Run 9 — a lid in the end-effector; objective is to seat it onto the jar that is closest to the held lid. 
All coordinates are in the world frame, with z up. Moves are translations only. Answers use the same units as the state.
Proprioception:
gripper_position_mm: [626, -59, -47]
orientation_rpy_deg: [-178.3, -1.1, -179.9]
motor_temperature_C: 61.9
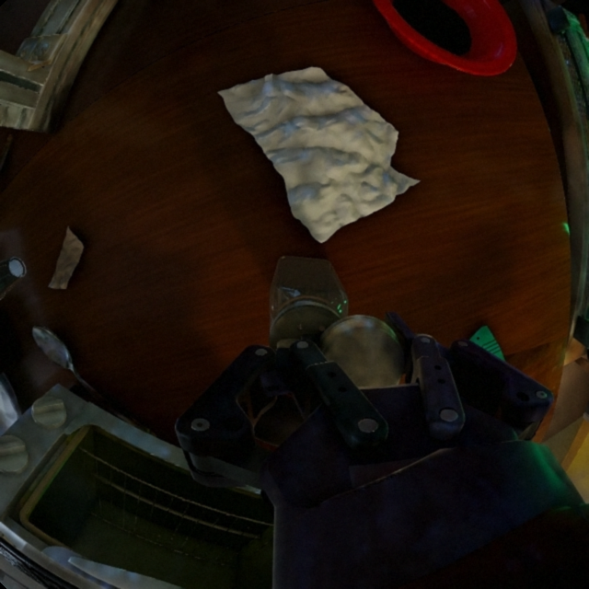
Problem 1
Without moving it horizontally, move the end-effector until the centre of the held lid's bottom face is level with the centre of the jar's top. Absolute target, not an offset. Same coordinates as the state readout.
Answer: [626, -59, -49]
